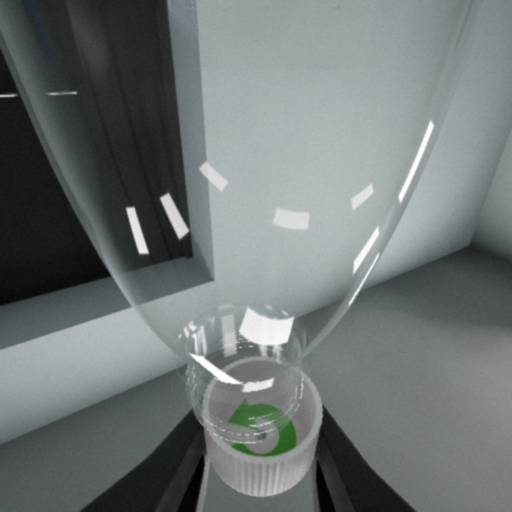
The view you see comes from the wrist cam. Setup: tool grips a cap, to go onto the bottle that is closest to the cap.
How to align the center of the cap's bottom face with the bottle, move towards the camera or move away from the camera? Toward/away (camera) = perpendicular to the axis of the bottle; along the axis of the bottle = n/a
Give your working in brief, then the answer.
Leading end at (262, 402), bottle at (245, 393)
Gap along the axis ≈ 2.0 mm
Pushed straight on, it lands at (262, 397)
Its miss has a component of 3.6 px towards the camera
Scale that way ≈ 3.27 px/mm
Offset = 3.6 / 3.27 = 1.1 mm
So: Away
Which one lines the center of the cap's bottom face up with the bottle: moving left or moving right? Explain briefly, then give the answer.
Leading end at (262, 402), bottle at (245, 393)
Gap along the axis ≈ 2.0 mm
Pushed straight on, it lands at (262, 397)
Its miss has a component of 17.1 px right
Scale that way ≈ 3.82 px/mm
Offset = 17.1 / 3.82 = 4.5 mm
So: Left
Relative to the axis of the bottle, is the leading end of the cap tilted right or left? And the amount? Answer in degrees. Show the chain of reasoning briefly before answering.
Leading end at (262, 402)
10 mm back along its center line: (261, 424)
If it were straight, that would be at (261, 425)
The difference has a component of 0.5 px left
At about 3.59 px/mm, that's 0.5 / 3.59 = 0.1 mm
Its back end leans asin(0.1 / 10) = 1° that way, so its leading end points right
So: Right, 1 deg
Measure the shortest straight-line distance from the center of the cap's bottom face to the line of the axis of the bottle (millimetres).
4.6 mm
